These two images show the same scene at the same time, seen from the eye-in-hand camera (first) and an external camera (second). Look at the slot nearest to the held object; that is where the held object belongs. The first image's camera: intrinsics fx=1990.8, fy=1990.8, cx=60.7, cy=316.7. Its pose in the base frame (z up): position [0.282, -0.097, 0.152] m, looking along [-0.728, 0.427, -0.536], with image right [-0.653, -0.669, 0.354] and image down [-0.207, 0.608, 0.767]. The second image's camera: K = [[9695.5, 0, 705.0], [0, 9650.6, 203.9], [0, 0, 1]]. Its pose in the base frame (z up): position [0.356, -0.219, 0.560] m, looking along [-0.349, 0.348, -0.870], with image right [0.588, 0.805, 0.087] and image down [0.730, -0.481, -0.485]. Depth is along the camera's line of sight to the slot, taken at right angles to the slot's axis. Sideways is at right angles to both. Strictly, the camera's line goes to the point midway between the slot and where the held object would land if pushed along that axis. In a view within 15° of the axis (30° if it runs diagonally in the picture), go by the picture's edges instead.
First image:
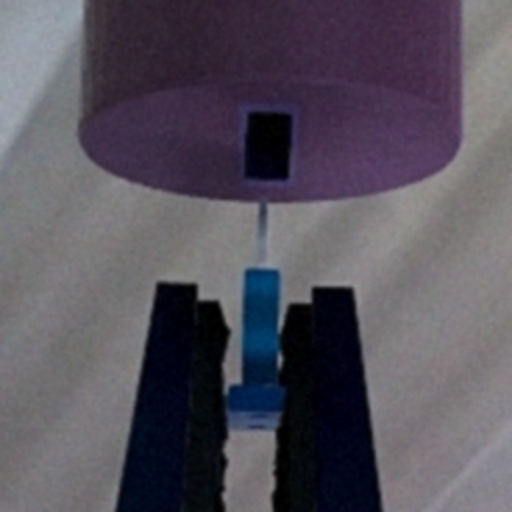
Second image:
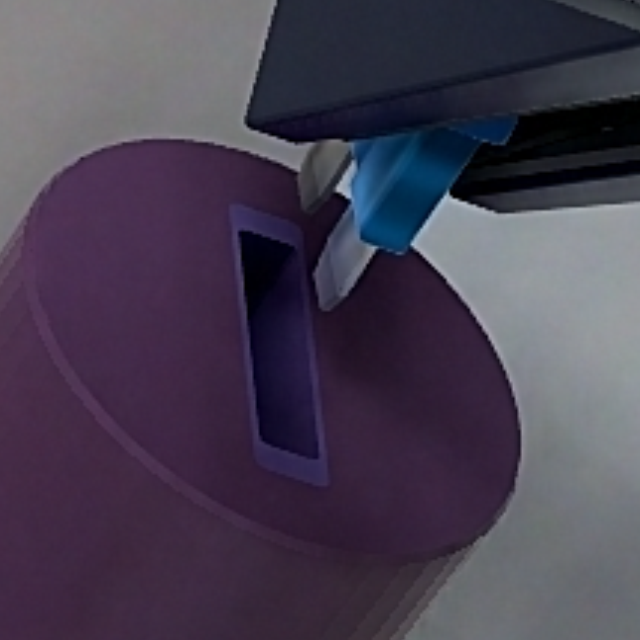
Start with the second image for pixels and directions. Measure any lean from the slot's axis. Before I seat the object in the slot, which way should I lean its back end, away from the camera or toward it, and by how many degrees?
Toward the camera, by 5 degrees.
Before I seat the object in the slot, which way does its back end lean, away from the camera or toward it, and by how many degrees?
Away from the camera, by 5 degrees.
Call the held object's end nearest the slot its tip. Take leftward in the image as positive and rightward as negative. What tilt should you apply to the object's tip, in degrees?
3°
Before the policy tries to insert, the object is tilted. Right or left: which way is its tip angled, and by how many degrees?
Right, 3 degrees
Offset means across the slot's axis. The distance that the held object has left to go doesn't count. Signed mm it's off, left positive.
2 mm
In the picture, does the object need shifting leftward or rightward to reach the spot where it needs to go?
It needs shifting rightward.
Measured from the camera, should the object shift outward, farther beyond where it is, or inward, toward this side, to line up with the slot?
Inward
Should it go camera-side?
Yes.
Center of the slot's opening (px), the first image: [267, 147]
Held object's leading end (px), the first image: [262, 210]
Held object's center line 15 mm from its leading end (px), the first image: [258, 377]
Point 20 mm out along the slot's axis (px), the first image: [262, 371]
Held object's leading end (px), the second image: [312, 243]
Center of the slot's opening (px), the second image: [278, 343]
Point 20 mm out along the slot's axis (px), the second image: [440, 118]
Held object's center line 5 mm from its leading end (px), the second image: [351, 182]
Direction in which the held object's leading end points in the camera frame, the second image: [-0.48, 0.73, 0.49]
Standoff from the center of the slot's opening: 4 mm
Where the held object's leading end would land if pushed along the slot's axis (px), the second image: [277, 292]
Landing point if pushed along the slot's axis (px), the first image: [263, 164]
